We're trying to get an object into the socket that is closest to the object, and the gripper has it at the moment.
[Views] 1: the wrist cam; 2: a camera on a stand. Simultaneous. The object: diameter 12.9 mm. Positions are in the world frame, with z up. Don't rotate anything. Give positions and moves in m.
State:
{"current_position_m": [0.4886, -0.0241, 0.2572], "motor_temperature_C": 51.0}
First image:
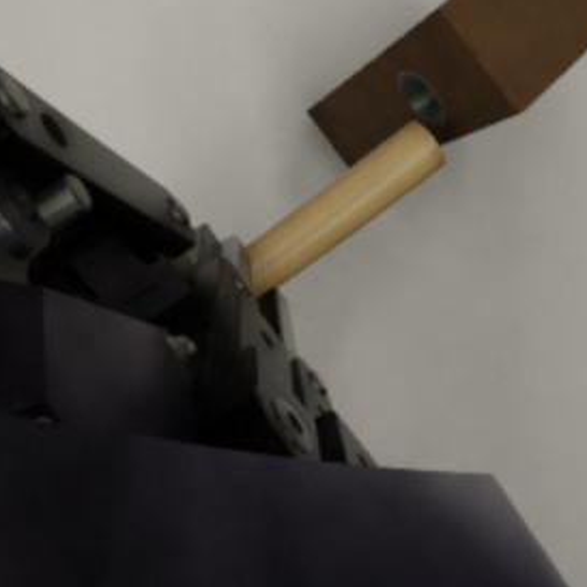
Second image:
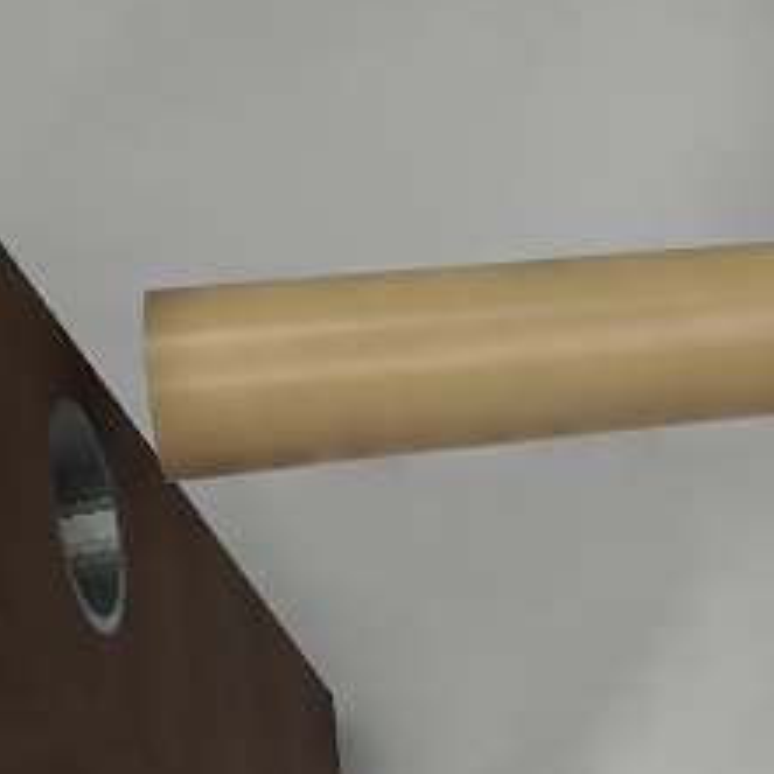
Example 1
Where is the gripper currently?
[0.4886, -0.0241, 0.2572]
